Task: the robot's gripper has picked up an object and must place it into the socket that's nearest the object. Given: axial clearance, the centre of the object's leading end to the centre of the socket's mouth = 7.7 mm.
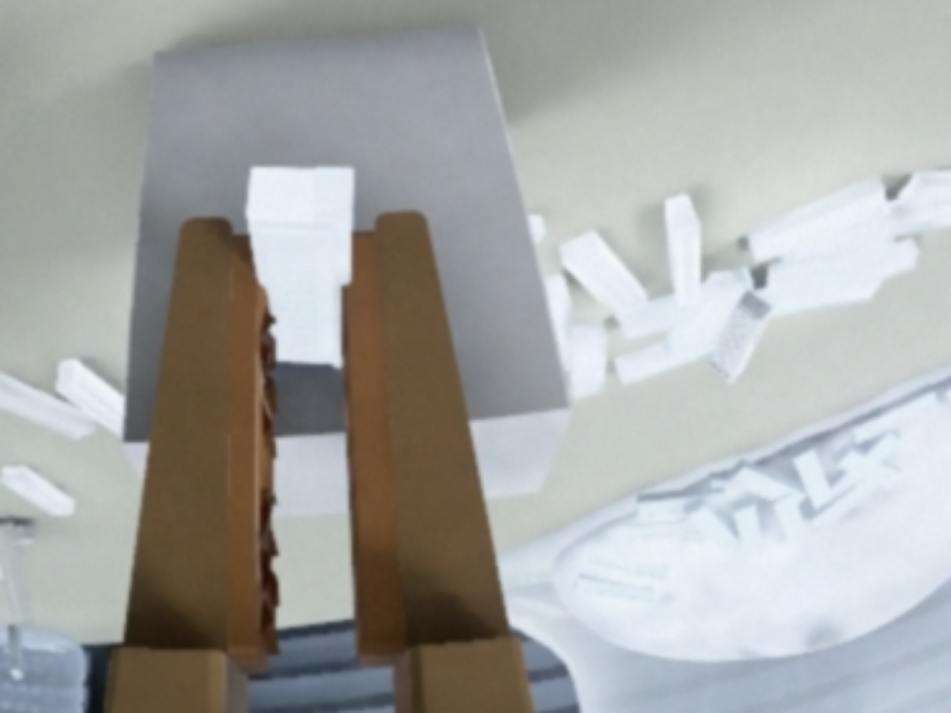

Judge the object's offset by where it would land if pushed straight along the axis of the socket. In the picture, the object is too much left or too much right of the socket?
Too much right
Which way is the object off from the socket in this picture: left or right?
right
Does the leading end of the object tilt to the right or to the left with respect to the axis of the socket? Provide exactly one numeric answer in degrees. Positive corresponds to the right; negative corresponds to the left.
-1.0
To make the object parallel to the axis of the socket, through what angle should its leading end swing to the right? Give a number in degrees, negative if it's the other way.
1.0
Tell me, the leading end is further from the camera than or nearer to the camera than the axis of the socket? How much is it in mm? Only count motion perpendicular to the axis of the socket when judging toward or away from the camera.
nearer, 3.4 mm
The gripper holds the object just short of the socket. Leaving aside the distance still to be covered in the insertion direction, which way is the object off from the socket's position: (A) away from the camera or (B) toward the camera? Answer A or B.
B
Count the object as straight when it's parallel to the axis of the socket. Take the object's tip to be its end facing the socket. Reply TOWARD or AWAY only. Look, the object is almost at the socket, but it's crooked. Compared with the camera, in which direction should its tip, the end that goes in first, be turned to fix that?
TOWARD
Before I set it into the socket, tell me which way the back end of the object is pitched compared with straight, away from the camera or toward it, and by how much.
Toward the camera by 8.1°
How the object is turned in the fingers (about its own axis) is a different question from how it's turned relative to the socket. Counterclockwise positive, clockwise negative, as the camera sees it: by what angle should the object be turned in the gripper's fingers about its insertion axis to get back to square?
5.2°
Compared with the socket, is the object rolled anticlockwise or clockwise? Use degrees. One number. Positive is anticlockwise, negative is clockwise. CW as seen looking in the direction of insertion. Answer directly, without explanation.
-6.5
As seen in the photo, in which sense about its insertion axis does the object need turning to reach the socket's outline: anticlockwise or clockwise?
anticlockwise
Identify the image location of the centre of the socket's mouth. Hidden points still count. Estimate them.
[293, 353]
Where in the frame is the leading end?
[310, 344]
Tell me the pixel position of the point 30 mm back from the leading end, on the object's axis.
[300, 200]
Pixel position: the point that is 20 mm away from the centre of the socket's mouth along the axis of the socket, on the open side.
[277, 252]
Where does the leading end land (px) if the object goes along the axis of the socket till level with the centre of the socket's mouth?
[314, 378]
